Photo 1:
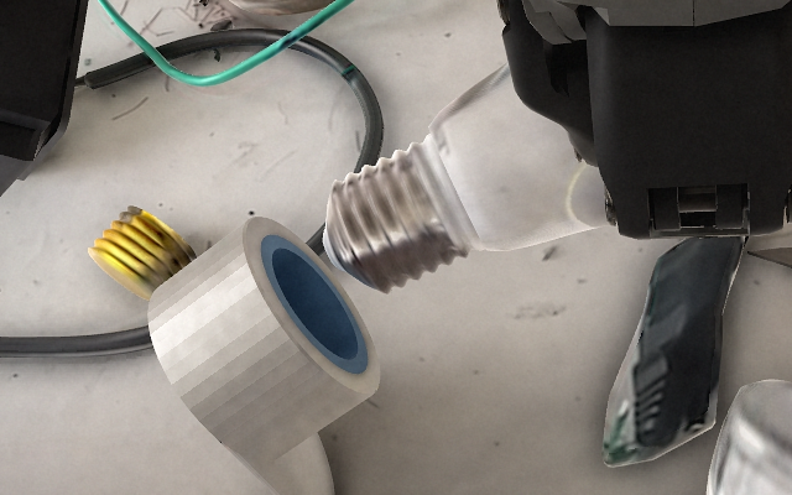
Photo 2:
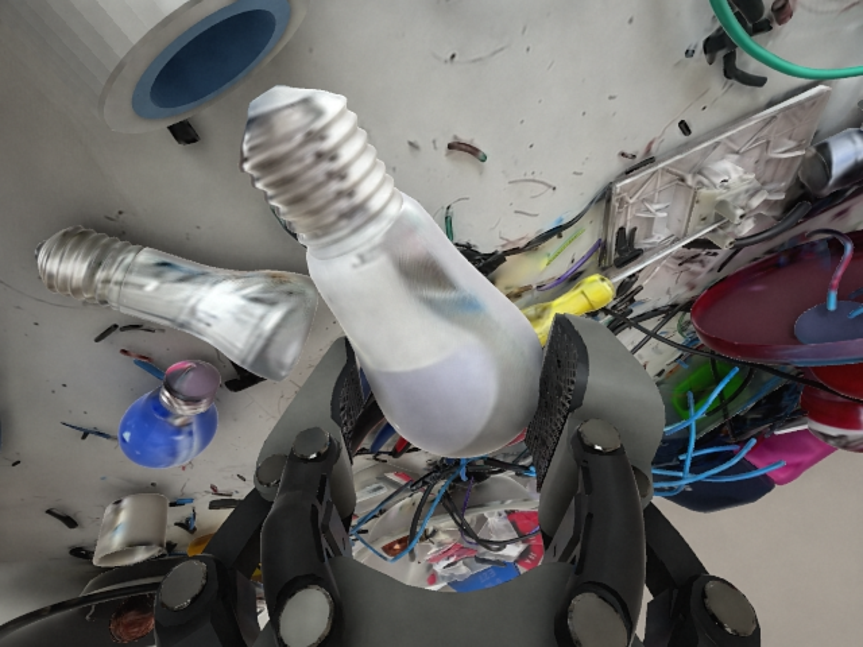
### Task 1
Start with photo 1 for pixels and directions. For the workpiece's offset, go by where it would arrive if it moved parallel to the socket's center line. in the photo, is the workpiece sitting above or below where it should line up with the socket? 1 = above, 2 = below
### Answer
1
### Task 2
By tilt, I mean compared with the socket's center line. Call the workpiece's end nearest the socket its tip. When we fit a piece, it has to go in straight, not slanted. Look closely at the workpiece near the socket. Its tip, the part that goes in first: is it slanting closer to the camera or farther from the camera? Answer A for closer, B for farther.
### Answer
A
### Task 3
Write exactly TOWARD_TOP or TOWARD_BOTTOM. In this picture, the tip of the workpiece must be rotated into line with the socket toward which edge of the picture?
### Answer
TOWARD_BOTTOM
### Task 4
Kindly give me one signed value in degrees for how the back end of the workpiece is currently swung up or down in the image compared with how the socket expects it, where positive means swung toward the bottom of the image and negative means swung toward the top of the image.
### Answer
+10°
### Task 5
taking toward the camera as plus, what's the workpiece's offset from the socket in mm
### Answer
+1.2 mm
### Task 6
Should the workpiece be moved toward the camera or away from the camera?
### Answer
away from the camera
